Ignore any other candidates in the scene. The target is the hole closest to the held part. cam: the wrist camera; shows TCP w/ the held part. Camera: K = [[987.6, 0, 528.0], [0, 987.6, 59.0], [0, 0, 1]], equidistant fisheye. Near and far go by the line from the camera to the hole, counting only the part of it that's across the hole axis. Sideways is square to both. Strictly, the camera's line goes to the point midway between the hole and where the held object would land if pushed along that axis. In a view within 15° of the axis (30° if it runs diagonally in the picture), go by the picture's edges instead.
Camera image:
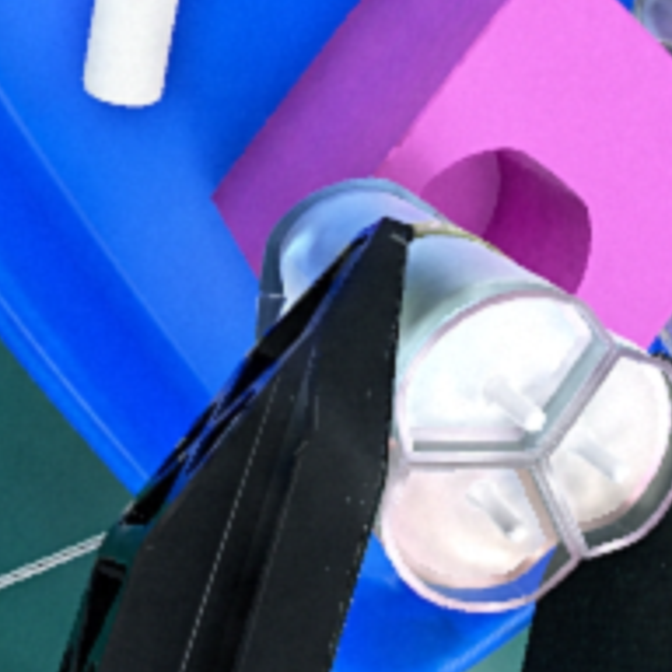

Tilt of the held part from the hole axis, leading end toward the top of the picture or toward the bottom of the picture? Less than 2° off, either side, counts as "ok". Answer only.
Down

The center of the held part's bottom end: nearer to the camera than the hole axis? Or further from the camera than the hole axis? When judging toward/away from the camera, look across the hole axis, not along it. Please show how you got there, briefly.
Leading end at x=369, y=300, hole at x=494, y=257
Gap along the axis ≈ 9.4 mm
Pushed straight in, it lands at x=350, y=277
Its miss has a component of 88.8 px nearer to the camera
Scale that way ≈ 5.09 px/mm
Offset = 88.8 / 5.09 = 17.4 mm
Answer: Nearer

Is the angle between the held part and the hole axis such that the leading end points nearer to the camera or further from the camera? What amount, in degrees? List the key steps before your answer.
Leading end at x=369, y=300
50 mm back along its center line: x=486, y=412
If it were straight, that would be at x=517, y=469
The difference has a component of 57.2 px nearer to the camera
At about 6.73 px/mm, that's 57.2 / 6.73 = 8.5 mm
Its rear end leans asin(8.5 / 50) = 10° that way, so its leading end points further from the camera
Answer: Further, 10°
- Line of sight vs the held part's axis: 21°
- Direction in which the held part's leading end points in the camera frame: [-0.40, -0.02, 0.92]
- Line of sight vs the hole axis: 34°
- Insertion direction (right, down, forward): [-0.47, -0.18, 0.87]
